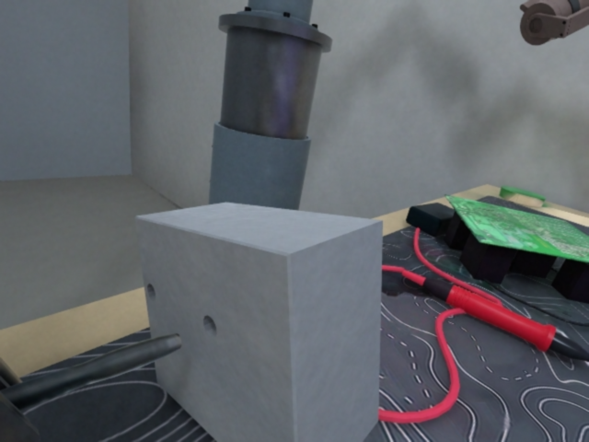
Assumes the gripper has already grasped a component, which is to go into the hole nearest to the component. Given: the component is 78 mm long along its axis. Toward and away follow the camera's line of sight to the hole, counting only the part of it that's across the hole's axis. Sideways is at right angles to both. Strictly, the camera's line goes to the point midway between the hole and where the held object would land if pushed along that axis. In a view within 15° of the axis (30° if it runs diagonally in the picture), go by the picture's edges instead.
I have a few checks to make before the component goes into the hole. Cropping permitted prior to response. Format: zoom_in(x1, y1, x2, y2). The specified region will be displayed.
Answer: zoom_in(70, 250, 240, 420)
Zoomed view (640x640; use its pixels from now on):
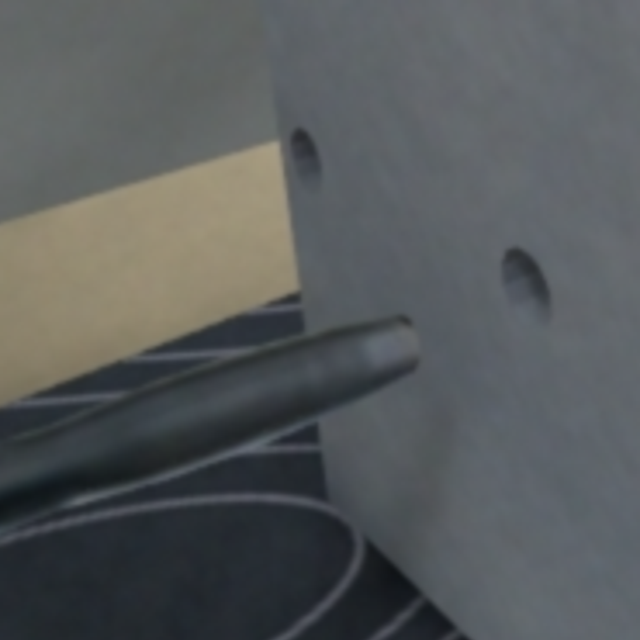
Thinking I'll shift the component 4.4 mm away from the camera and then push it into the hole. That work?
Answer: Not yet. That move goes the wrong way. Swing the component's rear end 6 degrees down in the image and 6 degrees away from the camera, pivoting on its leading end. Move the component 4.4 mm toward the camera. Then slide it straight in.
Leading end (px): (404, 343)
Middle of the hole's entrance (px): (526, 290)
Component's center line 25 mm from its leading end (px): (69, 460)
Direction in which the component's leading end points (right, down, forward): [0.64, -0.03, 0.77]
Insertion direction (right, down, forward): [0.67, -0.17, 0.72]
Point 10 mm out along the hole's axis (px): (421, 340)
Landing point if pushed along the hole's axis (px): (504, 296)
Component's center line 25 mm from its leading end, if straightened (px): (69, 502)
